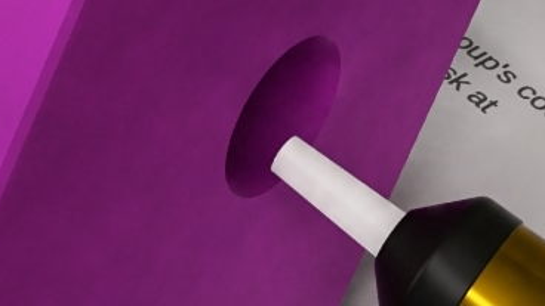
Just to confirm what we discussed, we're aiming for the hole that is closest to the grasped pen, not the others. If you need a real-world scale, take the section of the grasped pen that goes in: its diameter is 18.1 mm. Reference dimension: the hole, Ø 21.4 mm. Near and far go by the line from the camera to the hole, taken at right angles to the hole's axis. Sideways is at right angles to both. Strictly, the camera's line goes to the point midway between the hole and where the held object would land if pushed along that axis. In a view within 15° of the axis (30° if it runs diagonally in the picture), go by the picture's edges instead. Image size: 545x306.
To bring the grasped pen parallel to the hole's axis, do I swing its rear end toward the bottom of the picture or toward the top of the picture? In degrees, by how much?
up, 4°

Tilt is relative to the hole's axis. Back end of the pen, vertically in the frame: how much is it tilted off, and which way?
4°, down

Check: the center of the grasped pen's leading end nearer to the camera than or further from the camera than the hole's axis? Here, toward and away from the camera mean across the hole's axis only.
nearer

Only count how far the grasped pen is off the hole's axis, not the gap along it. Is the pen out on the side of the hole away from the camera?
No

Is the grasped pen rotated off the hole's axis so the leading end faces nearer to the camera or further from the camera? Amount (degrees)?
nearer, 9°

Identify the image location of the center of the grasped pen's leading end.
(284, 153)

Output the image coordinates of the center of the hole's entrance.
(285, 117)

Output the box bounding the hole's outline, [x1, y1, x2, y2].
[225, 35, 340, 198]

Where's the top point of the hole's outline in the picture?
(332, 39)

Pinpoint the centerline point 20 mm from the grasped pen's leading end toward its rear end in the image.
(432, 266)

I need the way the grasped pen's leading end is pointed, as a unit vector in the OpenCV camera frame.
[-0.75, -0.49, 0.45]

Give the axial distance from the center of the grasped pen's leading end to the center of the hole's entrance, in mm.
3.1 mm

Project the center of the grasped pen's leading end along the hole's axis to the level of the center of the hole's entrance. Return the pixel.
(263, 140)

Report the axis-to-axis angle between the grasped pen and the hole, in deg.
10°
